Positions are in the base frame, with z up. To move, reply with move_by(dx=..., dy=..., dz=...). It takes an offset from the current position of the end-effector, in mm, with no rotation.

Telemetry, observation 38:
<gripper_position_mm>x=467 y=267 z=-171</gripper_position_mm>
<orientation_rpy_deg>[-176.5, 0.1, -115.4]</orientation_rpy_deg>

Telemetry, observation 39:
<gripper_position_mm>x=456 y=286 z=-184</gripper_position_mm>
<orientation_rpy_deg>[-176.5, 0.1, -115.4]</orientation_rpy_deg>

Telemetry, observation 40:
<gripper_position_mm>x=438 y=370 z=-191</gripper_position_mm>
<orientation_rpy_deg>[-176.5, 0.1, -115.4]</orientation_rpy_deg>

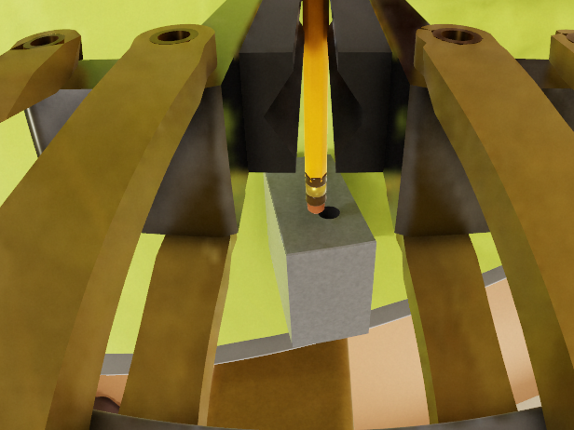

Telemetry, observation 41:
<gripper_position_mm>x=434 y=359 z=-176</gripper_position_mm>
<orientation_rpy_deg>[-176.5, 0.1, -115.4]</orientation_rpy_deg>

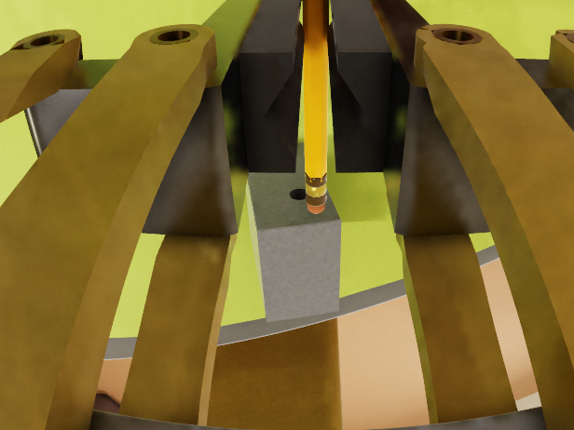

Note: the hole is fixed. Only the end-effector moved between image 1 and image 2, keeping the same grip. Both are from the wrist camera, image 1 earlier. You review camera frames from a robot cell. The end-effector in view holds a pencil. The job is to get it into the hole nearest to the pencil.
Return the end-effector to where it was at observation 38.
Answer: move_by(dx=33, dy=-92, dz=5)
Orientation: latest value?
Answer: [-176.5, 0.1, -115.4]
